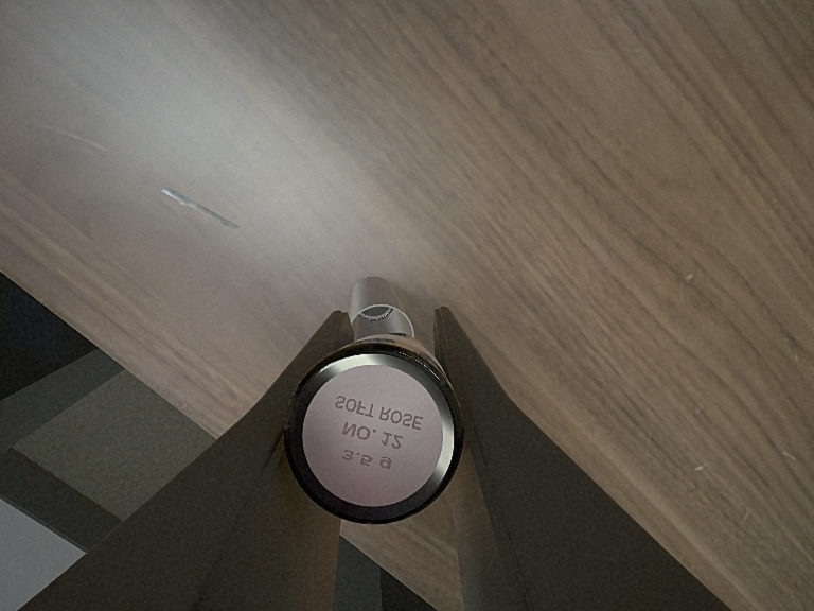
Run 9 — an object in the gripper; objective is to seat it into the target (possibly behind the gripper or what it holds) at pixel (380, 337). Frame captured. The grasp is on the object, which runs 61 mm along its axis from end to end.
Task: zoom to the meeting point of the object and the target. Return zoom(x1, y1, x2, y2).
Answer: zoom(230, 221, 620, 611)
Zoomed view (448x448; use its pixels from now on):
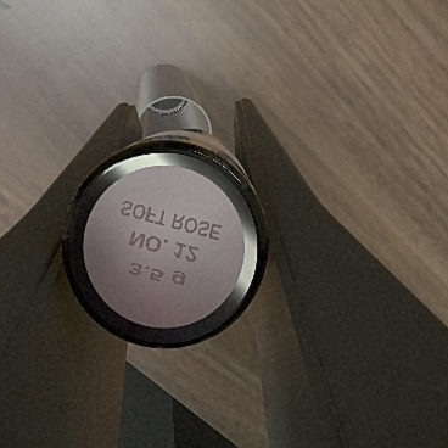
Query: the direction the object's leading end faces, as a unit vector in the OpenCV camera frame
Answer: [0.02, 0.02, 1.00]
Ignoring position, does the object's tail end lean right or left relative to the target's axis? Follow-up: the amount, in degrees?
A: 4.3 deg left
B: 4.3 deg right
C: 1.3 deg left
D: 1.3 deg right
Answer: A
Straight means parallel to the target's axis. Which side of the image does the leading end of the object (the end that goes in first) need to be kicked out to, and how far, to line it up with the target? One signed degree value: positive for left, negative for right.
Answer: 4.3°
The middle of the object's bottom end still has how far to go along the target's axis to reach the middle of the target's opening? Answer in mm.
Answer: 20.7 mm
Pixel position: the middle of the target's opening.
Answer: (172, 134)
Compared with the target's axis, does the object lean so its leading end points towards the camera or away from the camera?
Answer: away
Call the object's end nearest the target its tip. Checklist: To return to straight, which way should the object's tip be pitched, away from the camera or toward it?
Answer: The tip should be pitched 14.2° toward the camera.
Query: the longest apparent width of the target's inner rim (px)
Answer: 74
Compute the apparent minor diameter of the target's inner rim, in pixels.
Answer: 71
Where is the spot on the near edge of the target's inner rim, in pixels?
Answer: (165, 99)
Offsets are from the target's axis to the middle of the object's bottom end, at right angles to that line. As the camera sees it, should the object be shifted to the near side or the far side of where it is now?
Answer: the near side
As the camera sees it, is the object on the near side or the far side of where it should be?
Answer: the far side
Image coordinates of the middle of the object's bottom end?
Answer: (191, 167)
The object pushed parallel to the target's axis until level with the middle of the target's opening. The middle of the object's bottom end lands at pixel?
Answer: (183, 138)
